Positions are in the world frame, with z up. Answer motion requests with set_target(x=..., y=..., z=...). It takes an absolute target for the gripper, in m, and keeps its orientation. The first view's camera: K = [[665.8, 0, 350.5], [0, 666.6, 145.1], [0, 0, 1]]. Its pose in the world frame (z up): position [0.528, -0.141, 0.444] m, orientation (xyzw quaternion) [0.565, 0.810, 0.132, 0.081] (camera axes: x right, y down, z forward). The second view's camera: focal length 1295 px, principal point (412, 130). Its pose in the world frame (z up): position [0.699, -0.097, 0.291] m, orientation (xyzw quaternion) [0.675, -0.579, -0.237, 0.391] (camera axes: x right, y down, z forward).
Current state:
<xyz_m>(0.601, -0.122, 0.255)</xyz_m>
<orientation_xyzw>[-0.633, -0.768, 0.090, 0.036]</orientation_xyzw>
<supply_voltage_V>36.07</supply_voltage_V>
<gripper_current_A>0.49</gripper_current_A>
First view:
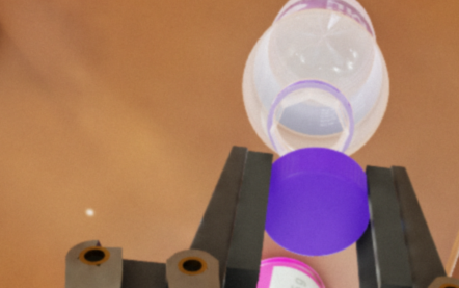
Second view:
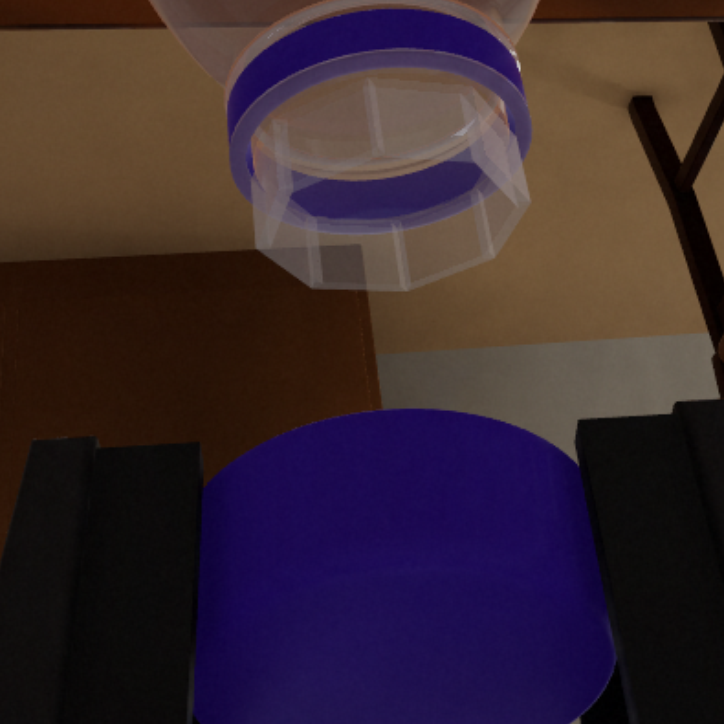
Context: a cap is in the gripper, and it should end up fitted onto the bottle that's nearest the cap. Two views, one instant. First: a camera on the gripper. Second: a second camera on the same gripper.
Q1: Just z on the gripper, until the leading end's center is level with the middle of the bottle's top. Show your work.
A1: Now at (0.601, -0.122, 0.255)
Move by (0.000, 0.000, -0.034)
x: 0.601 + 0.000 = 0.601
y: -0.122 + 0.000 = -0.122
z: 0.255 - 0.034 = 0.221
So: set_target(x=0.601, y=-0.122, z=0.221)
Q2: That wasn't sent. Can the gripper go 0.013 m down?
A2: set_target(x=0.601, y=-0.122, z=0.242)
